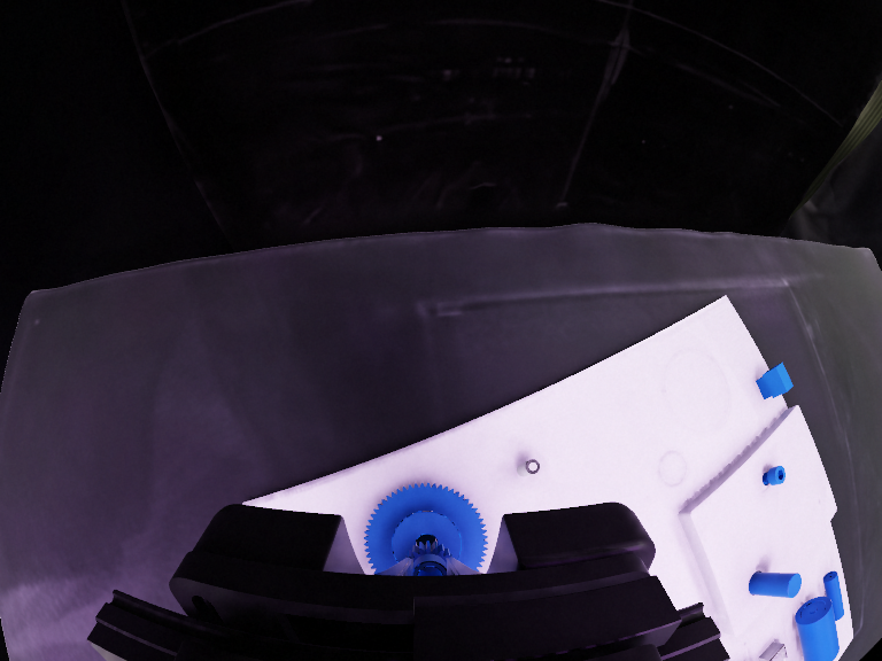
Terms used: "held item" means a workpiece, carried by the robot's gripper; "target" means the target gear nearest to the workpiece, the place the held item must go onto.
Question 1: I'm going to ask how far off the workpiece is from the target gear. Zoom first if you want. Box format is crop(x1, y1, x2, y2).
crop(360, 480, 510, 630)
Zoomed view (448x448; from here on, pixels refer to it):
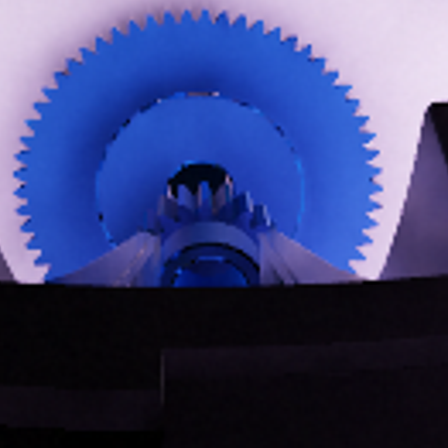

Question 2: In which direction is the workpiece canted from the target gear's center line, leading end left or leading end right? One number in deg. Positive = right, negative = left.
+1

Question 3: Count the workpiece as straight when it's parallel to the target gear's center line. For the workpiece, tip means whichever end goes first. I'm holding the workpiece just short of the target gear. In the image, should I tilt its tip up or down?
Down

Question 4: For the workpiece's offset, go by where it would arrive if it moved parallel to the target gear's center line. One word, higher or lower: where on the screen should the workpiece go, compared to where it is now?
higher

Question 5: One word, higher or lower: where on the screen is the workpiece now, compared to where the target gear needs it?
lower

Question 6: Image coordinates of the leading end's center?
(207, 246)

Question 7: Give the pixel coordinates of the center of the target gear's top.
(200, 193)

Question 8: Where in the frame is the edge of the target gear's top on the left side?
(94, 190)

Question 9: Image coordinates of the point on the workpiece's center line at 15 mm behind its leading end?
(209, 279)

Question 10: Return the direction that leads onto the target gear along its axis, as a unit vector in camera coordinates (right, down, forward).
[-0.06, 0.44, 0.90]

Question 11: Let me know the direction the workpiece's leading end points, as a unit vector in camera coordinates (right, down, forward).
[-0.05, 0.27, 0.96]

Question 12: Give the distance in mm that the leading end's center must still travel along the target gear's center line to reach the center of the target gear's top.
Can't tell exactly from nearly end-on: about 0 to 12 mm. A look from the side would settle it.

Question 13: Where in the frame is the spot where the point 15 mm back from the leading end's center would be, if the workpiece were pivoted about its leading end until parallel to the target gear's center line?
(211, 261)

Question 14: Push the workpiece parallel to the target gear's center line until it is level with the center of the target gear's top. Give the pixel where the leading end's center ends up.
(206, 240)
